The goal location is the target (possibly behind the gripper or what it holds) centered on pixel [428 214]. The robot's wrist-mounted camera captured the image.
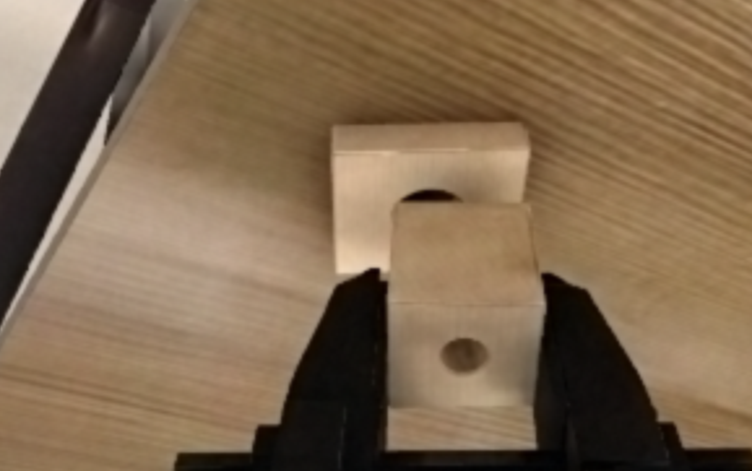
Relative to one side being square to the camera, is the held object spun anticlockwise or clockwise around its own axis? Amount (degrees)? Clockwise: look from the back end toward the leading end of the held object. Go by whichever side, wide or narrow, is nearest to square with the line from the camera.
Clockwise, 4°

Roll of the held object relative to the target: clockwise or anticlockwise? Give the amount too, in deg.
Anticlockwise, 1°

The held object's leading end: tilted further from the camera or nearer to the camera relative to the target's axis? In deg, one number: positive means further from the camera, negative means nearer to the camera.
9

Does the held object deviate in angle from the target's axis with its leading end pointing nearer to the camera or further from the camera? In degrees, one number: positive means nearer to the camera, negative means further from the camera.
-9

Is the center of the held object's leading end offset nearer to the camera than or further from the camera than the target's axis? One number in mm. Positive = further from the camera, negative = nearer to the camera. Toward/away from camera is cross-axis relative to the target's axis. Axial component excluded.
0.6

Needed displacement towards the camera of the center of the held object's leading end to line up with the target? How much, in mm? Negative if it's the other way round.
0.6

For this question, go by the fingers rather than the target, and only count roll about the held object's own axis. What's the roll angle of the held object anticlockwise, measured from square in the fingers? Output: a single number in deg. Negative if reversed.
0

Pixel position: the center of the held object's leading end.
(459,251)

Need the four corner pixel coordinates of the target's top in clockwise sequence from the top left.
(329,153), (532,147), (513,267), (334,275)

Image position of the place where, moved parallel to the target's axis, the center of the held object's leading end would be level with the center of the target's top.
(455,213)

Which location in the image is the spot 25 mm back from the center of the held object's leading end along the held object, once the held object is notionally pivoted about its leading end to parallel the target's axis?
(472,351)
